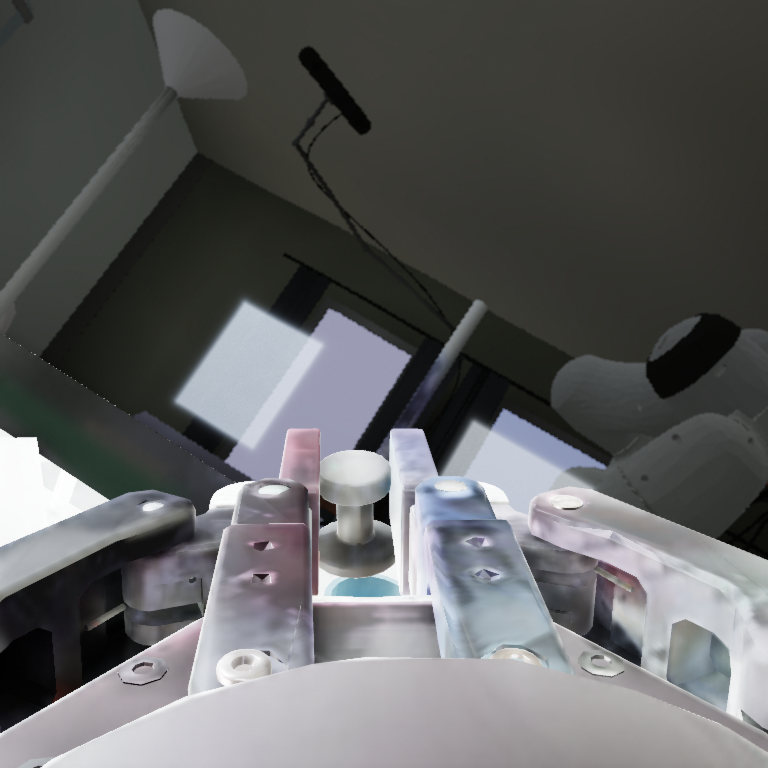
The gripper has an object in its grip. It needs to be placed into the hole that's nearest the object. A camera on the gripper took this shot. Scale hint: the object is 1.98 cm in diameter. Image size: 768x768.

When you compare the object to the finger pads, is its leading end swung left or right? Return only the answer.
Right
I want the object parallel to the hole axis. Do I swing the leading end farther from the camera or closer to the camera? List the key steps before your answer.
Leading end at (356, 552)
20 mm back along its center line: (353, 474)
If it were straight, that would be at (372, 475)
The difference has a component of 1.5 px closer to the camera
At about 2.27 px/mm, that's 1.5 / 2.27 = 0.7 mm
Its back end leans asin(0.7 / 20) = 2° that way, so its leading end points farther from the camera
Final answer: Closer
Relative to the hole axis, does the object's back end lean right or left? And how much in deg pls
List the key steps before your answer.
Leading end at (356, 552)
20 mm back along its center line: (353, 474)
If it were straight, that would be at (372, 475)
The difference has a component of 18.6 px left
At about 4.67 px/mm, that's 18.6 / 4.67 = 4.0 mm
Its back end leans asin(4.0 / 20) = 12° that way, so its leading end points right
Final answer: Left, 12°
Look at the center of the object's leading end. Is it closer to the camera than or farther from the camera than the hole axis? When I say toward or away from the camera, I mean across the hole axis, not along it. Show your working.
Leading end at (356, 552), hole at (373, 603)
Gap along the axis ≈ 15.7 mm
Pushed straight in, it lands at (344, 609)
Its miss has a component of 12.2 px closer to the camera
Scale that way ≈ 2.71 px/mm
Offset = 12.2 / 2.71 = 4.5 mm
Final answer: Closer
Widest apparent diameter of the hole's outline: 88 px
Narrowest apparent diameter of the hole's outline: 55 px
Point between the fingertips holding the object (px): (355, 472)
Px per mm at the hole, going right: 4.2
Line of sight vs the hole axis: 53°
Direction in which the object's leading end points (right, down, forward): [0.01, 0.92, 0.39]
